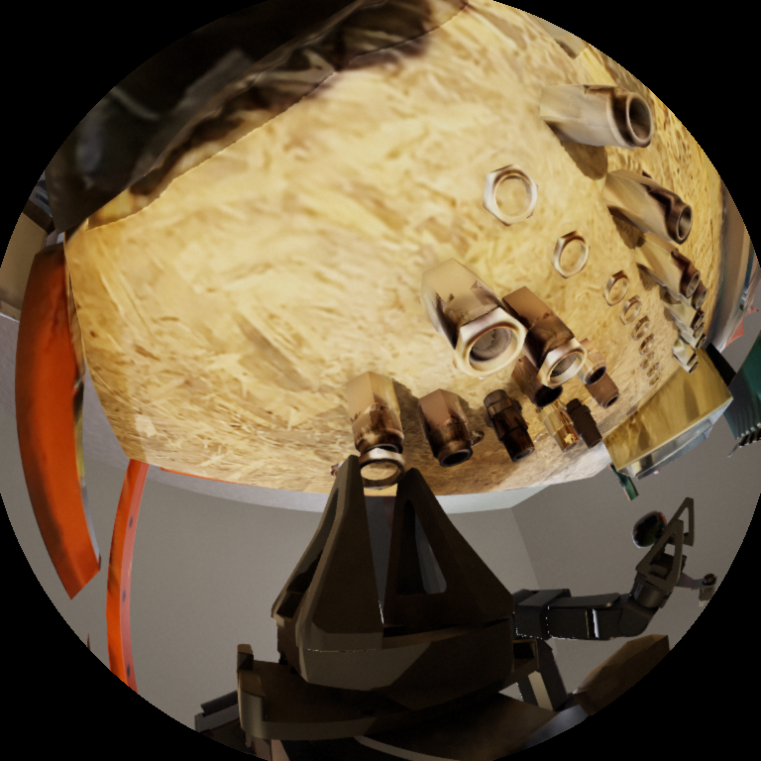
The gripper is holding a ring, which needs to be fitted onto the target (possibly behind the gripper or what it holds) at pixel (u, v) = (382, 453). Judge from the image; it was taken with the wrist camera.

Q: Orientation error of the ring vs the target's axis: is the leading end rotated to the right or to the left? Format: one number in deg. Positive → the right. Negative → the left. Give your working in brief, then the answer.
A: Leading end at [378, 468]
10 mm back along its center line: [380, 485]
If it were straight, that would be at [381, 487]
The difference has a component of 0.9 px to the left
At about 2.22 px/mm, that's 0.9 / 2.22 = 0.4 mm
Its back end leans asin(0.4 / 10) = 2° that way, so its leading end points to the right
Final answer: 2

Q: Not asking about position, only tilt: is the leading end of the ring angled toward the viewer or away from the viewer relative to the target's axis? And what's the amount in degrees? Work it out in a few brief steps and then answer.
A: If it were straight, the ring would be seen about 65° from end-on
It's seen about 52° from end-on
Its back end leans 65 - 52 = 13° toward the viewer, so its leading end points away from the viewer
Final answer: 13 deg away
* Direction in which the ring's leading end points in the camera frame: [-0.12, -0.55, 0.83]
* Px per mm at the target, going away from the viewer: 0.9
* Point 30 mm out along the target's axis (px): [394, 511]
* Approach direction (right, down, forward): [-0.18, -0.71, 0.68]
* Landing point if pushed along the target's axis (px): [375, 454]
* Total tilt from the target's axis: 13 deg
